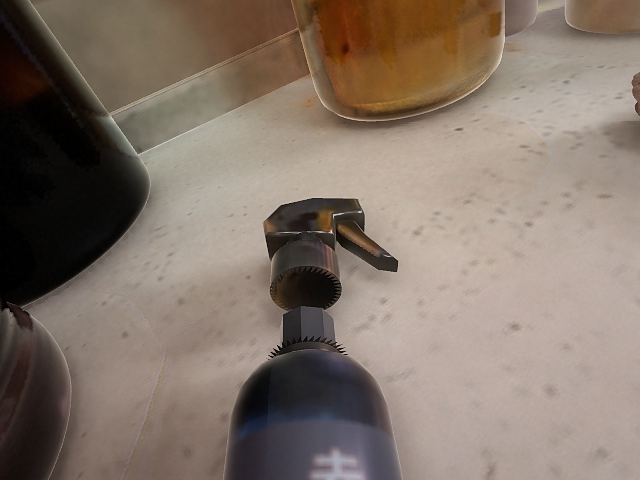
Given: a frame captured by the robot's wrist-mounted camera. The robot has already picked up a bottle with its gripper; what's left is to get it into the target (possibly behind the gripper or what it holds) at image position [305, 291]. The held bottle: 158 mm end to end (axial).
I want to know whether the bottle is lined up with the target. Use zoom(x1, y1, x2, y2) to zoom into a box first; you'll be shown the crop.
zoom(180, 130, 530, 480)
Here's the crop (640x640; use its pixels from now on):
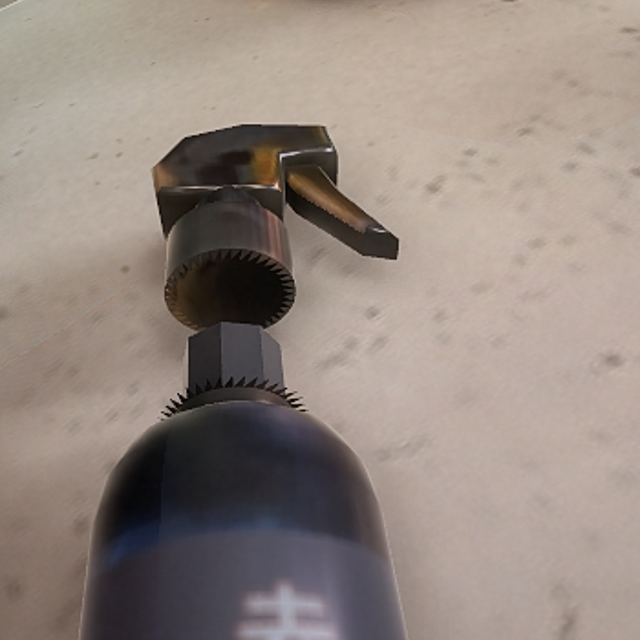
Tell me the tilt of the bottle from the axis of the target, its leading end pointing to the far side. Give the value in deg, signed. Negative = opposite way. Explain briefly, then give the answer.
If it were straight, the bottle would be seen about 53° from end-on
It's seen about 53° from end-on
Its back end leans 53 - 53 = 0°
Answer: 0
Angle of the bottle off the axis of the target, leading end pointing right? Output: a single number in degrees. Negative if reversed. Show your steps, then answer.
Leading end at (231, 352)
50 mm back along its center line: (241, 611)
If it were straight, that would be at (238, 611)
The difference has a component of 3.5 px right
At about 6.35 px/mm, that's 3.5 / 6.35 = 0.6 mm
Its back end leans asin(0.6 / 50) = 1° that way, so its leading end points left
Answer: -1
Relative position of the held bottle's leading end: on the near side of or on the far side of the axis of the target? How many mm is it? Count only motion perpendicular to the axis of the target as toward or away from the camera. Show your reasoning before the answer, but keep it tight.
Leading end at (231, 352), target at (230, 295)
Gap along the axis ≈ 14.5 mm
Pushed straight in, it lands at (229, 300)
Its miss has a component of 4.6 px to the far side
Scale that way ≈ 2.95 px/mm
Offset = 4.6 / 2.95 = 1.6 mm
Answer: far side, 1.6 mm
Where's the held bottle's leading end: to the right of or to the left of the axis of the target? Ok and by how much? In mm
left, 0.1 mm
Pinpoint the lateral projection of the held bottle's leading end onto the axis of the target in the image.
(231, 348)
